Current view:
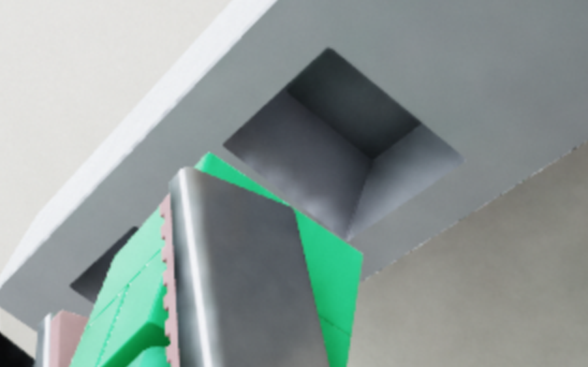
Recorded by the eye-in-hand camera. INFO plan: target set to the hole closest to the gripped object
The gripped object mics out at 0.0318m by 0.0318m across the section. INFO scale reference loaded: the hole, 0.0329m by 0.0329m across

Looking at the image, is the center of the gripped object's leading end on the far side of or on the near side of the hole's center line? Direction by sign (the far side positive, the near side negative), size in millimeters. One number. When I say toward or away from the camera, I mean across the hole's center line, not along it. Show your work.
Leading end at (233, 256), hole at (338, 152)
Gap along the axis ≈ 29.1 mm
Pushed straight in, it lands at (276, 150)
Its miss has a component of 19.7 px to the far side
Scale that way ≈ 3.99 px/mm
Offset = 19.7 / 3.99 = 4.9 mm
Final answer: 4.9
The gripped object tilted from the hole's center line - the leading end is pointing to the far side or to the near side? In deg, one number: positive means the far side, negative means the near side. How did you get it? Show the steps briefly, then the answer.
If it were straight, the gripped object would be seen about 49° from end-on
It's seen about 43° from end-on
Its tail end leans 49 - 43 = 6° to the near side, so its leading end points to the far side
Final answer: 6
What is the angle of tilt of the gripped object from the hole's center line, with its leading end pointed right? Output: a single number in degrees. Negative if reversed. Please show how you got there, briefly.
Leading end at (233, 256)
10 mm back along its center line: (222, 295)
If it were straight, that would be at (216, 297)
The difference has a component of 4.8 px right
At about 6.01 px/mm, that's 4.8 / 6.01 = 0.8 mm
Its tail end leans asin(0.8 / 10) = 5° that way, so its leading end points left
Final answer: -5
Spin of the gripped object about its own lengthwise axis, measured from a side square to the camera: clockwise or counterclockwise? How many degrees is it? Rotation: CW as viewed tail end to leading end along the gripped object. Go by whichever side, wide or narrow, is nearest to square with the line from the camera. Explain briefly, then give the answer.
Across its leading end, its midline runs from (158, 207) to (306, 303)
Square to the camera, that would run from (146, 231) to (322, 281)
So it's rolled about 23° clockwise
Final answer: clockwise, 23 degrees
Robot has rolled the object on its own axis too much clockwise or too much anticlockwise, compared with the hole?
anticlockwise
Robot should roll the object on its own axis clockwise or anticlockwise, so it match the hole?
clockwise
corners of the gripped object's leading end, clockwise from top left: (208, 150), (364, 254), (255, 346), (113, 257)
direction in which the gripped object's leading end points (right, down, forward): [0.23, -0.67, 0.71]
